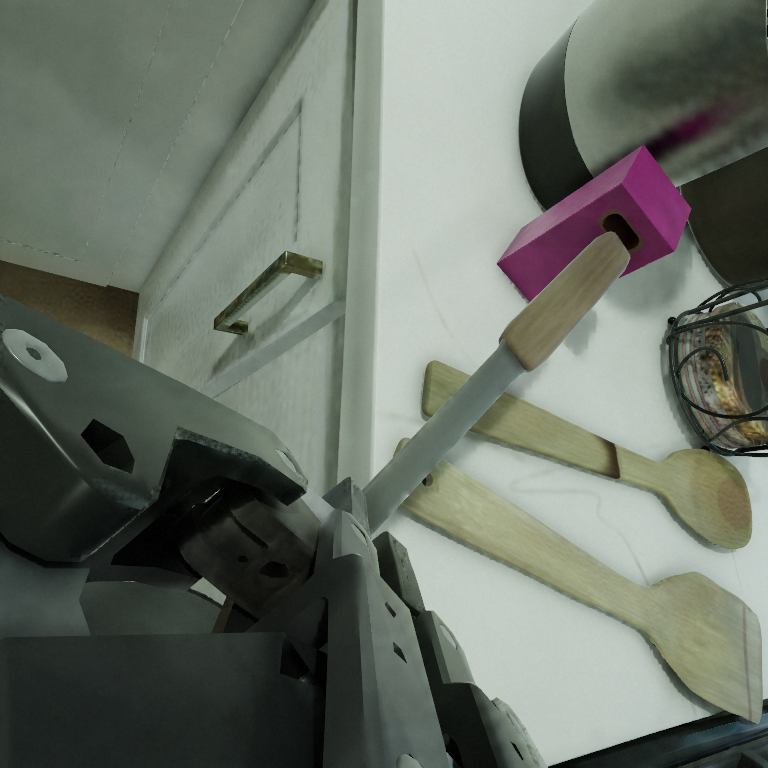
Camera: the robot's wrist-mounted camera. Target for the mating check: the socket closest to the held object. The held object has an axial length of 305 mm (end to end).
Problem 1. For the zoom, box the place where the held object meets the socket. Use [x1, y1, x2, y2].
[510, 150, 710, 350]
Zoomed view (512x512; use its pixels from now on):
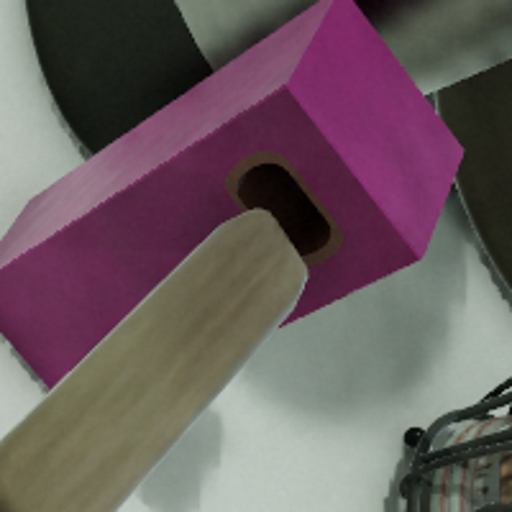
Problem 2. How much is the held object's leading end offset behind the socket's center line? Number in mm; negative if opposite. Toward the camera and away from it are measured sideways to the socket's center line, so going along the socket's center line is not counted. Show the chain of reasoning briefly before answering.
Leading end at (275, 246), socket at (283, 210)
Gap along the axis ≈ 15.6 mm
Pushed straight in, it lands at (297, 201)
Its miss has a component of 13.3 px toward the viewer
Scale that way ≈ 4.97 px/mm
Offset = 13.3 / 4.97 = 2.7 mm
Answer: -2.7
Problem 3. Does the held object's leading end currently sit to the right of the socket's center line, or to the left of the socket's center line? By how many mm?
1.6 mm right
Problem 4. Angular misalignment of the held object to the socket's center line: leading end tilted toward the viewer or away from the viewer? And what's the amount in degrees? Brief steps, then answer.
Leading end at (275, 246)
50 mm back along its center line: (151, 376)
If it were straight, that would be at (191, 413)
The difference has a component of 15.5 px toward the viewer
At about 5.01 px/mm, that's 15.5 / 5.01 = 3.1 mm
Its tail end leans asin(3.1 / 50) = 4° that way, so its leading end points away from the viewer
Answer: 4° away
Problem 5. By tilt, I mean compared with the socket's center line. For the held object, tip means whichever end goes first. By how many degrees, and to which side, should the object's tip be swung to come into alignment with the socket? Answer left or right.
9 degrees, left
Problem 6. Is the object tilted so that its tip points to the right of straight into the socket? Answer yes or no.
yes
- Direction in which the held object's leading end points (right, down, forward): [0.63, -0.55, 0.55]
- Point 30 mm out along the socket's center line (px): (238, 299)
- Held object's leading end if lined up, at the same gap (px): (260, 255)
